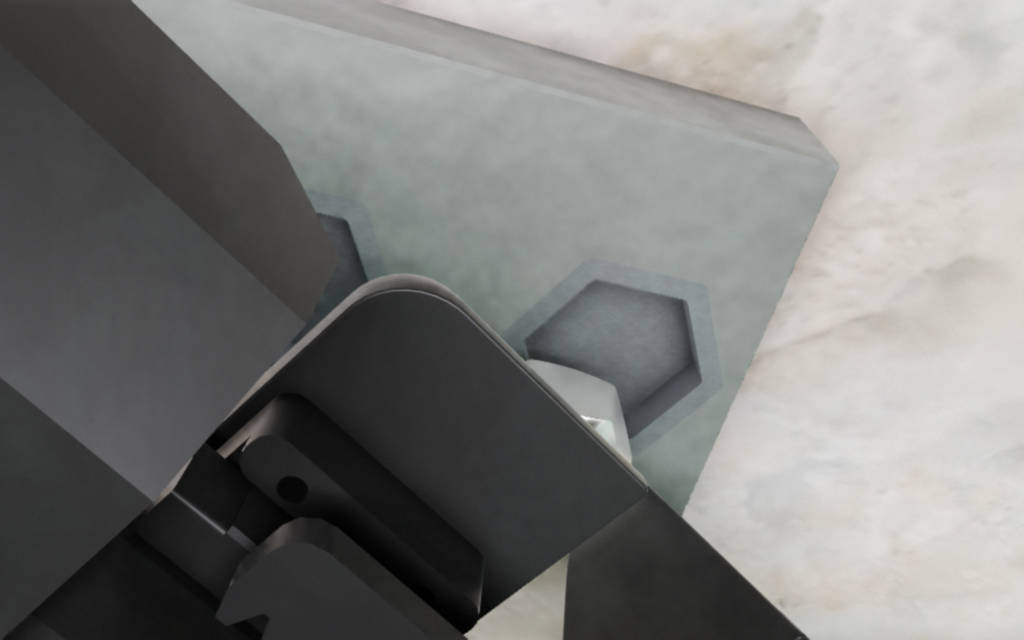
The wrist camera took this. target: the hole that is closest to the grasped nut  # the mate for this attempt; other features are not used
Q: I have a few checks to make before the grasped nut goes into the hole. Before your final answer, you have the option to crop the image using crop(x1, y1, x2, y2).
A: crop(220, 50, 810, 640)
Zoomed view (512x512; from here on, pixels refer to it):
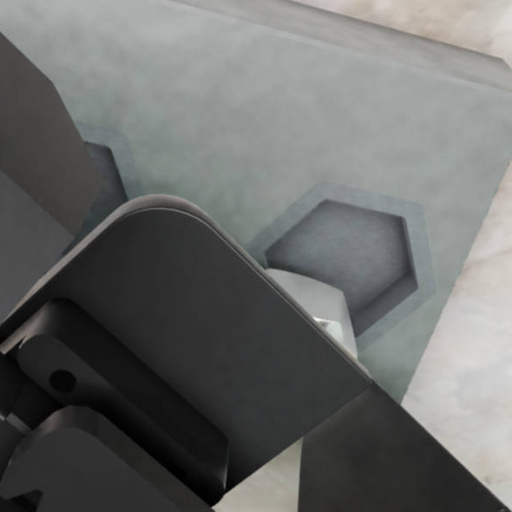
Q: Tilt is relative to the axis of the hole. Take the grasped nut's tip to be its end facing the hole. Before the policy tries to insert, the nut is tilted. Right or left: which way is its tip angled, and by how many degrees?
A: Right, 9.8 degrees
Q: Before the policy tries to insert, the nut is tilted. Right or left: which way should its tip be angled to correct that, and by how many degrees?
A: Left, 9.8 degrees
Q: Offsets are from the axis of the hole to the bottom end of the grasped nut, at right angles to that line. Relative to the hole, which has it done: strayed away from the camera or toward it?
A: away
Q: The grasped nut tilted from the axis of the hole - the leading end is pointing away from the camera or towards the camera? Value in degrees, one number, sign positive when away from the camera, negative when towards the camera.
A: 2.1
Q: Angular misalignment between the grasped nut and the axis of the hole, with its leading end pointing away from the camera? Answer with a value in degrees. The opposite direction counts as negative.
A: 2.1
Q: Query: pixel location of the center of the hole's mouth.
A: x=341, y=271
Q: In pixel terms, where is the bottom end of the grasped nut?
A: x=286, y=327
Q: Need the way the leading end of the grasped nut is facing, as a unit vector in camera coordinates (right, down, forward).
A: [0.13, -0.48, 0.87]
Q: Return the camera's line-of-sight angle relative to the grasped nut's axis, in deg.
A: 34.6 deg
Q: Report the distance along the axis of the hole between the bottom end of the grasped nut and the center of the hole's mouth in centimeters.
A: 1.1 cm
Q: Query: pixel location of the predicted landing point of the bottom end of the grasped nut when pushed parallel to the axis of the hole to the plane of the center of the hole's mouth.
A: x=282, y=294
